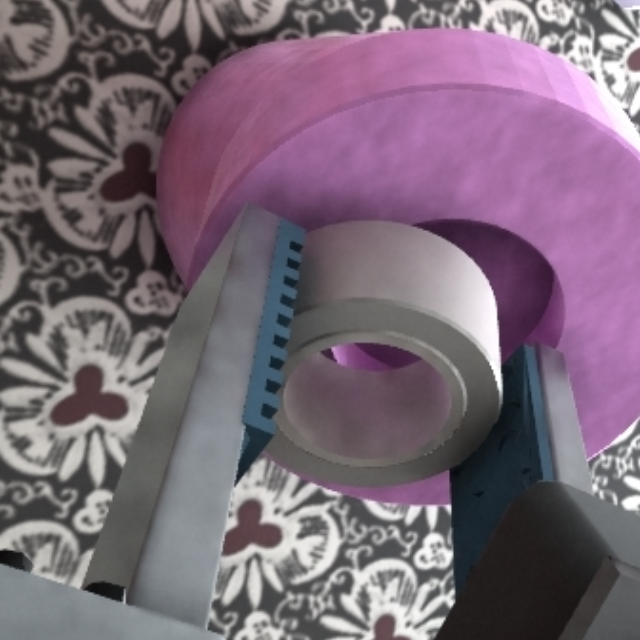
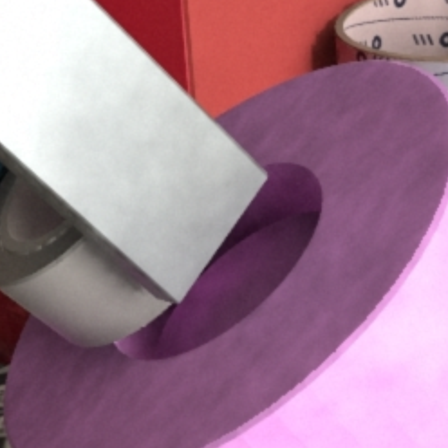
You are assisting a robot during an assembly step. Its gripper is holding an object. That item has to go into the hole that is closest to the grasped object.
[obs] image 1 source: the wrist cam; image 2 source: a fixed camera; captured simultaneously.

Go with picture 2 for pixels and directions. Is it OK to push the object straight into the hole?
No. Swing the object's tail end 7 degrees right and 2 degrees away from the camera, pivoting on its leading end. Shift the object 6.2 mm right and 11.5 mm towards the camera. Then push it straight in.
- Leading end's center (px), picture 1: [374, 316]
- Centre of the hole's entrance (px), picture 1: [447, 322]
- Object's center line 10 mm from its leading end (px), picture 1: [370, 360]
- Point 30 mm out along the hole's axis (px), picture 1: [463, 446]
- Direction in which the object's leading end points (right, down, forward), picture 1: [-0.02, -0.58, 0.81]
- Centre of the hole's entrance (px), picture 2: [212, 259]
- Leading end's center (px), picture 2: [145, 243]
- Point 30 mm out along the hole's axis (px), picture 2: [90, 123]
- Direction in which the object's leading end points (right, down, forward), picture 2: [0.71, 0.53, 0.47]
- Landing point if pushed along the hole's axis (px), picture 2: [161, 260]
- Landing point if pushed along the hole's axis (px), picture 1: [373, 301]
